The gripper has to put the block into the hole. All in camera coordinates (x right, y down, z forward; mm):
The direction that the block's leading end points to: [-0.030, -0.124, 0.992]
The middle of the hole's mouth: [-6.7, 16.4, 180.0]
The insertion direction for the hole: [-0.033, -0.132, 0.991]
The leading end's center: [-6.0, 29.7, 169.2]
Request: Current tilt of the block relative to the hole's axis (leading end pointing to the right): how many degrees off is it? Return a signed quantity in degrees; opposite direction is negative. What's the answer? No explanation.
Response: 0.2

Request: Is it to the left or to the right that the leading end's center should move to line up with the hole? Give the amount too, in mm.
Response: 0 mm

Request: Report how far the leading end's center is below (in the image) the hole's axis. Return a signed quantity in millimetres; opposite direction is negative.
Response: 12

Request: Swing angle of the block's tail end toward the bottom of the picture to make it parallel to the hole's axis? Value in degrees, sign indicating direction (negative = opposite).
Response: 0.4
